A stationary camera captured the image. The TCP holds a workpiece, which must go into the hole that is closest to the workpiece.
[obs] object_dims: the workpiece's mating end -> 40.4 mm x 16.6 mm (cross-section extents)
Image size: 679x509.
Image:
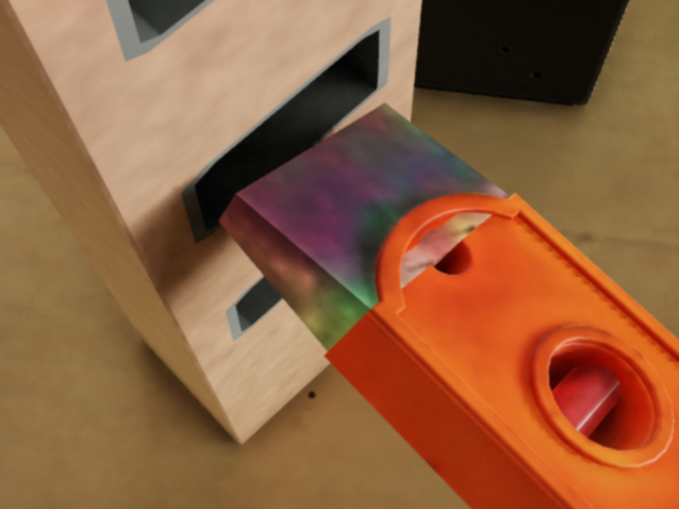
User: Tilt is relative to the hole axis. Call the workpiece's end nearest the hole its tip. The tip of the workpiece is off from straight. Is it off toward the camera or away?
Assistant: toward

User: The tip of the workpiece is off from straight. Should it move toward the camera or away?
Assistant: away

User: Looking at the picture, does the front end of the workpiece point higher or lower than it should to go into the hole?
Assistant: higher

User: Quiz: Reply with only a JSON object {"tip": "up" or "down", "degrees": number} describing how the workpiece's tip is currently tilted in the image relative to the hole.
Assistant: {"tip": "up", "degrees": 2}

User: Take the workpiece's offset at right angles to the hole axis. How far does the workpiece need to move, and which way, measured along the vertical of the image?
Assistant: 1.7 mm toward the top

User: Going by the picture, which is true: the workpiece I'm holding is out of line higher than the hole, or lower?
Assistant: lower

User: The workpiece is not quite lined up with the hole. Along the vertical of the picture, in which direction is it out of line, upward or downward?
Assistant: Downward

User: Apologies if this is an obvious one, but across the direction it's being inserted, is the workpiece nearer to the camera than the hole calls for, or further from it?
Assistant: nearer

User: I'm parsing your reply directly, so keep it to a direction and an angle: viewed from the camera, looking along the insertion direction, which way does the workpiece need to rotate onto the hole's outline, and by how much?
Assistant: counterclockwise 25°

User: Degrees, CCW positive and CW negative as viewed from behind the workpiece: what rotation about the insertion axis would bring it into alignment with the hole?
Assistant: 25°

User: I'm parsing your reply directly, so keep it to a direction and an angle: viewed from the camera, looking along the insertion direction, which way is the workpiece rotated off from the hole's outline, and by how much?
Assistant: clockwise 25°
